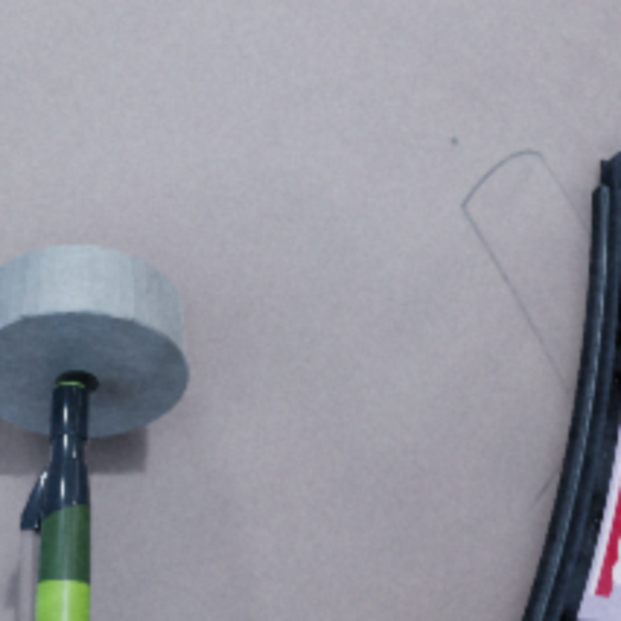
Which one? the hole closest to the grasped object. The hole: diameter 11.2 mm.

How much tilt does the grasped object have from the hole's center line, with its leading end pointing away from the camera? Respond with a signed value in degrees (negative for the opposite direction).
-1
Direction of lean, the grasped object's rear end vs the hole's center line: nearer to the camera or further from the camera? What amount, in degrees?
1 degree further
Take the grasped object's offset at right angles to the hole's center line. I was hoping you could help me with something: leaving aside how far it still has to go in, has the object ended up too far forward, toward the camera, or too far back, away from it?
back
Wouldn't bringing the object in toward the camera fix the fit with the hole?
Yes
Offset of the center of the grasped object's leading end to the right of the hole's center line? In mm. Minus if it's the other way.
-1.5
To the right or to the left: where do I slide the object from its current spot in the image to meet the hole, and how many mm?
To the right, 1.5 mm
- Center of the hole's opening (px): x=76, y=383
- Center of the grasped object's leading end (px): x=70, y=387
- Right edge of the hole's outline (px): x=99, y=384
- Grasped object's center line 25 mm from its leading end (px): x=67, y=476
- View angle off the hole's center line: 56 degrees
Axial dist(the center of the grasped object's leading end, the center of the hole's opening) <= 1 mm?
Yes
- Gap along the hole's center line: 0.1 mm
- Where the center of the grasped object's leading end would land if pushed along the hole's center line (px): x=70, y=387
